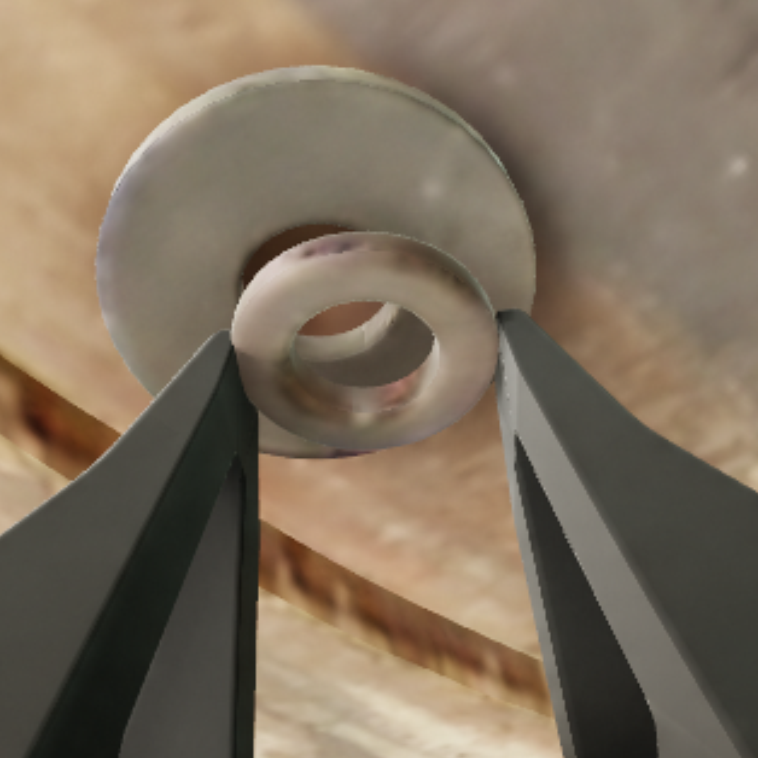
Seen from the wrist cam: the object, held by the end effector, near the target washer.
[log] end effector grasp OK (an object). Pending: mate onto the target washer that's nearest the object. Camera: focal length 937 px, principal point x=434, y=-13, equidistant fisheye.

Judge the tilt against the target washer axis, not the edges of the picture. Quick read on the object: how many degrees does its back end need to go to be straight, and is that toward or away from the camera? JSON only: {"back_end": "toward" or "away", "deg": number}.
{"back_end": "toward", "deg": 6}
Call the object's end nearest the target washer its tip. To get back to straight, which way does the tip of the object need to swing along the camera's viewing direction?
Away from the camera
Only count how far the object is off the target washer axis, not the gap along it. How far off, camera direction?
1.1 mm too far from the camera.
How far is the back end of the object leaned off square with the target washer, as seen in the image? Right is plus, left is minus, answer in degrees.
-4°
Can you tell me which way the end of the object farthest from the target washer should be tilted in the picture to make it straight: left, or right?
Right
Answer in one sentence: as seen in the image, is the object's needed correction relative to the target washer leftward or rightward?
Its needed correction is leftward.
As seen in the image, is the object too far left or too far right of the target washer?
Too far right
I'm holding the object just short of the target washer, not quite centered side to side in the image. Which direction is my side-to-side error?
Rightward.
